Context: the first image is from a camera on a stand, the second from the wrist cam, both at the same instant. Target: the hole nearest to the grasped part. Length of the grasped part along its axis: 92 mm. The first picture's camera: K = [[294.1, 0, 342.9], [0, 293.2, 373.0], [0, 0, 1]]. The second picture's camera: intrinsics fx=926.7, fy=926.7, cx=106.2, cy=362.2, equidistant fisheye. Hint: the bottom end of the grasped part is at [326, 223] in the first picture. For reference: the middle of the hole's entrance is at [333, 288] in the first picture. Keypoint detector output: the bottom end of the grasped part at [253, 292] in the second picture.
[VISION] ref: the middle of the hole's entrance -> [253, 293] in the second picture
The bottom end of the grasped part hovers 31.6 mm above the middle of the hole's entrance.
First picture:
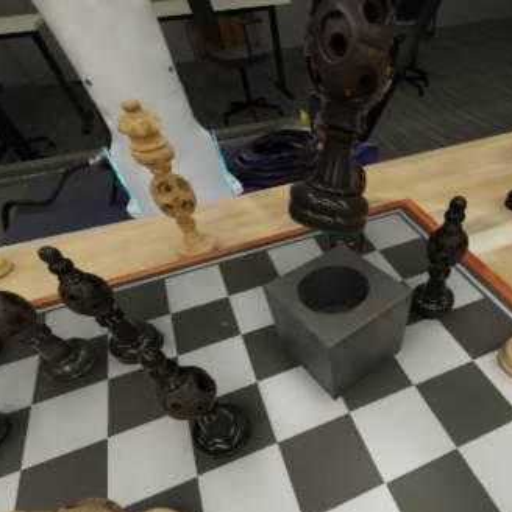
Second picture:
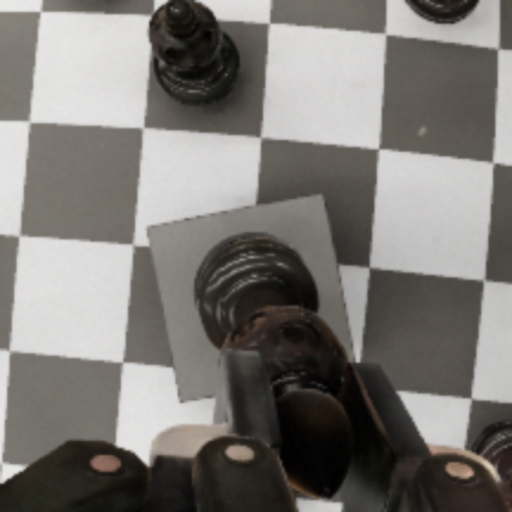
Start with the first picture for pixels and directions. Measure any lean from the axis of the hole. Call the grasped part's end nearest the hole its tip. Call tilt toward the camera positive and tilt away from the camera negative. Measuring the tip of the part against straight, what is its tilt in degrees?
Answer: +16.0°
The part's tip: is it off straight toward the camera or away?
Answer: Toward, by 16.0°.
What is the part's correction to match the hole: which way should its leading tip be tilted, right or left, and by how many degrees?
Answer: Right, 14.6 degrees
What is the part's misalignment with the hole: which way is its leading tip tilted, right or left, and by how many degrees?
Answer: Left, 14.6 degrees
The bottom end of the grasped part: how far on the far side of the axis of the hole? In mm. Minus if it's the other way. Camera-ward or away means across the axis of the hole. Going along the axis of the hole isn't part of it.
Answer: 0.0
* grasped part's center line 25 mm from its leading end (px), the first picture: [339, 141]
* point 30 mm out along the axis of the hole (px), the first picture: [328, 227]
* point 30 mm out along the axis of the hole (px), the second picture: [252, 294]
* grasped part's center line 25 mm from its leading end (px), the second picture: [267, 333]
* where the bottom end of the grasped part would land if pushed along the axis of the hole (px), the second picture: [254, 291]
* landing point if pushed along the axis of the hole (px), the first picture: [332, 288]
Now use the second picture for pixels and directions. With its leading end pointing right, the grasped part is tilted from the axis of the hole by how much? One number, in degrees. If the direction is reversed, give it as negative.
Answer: -7.8
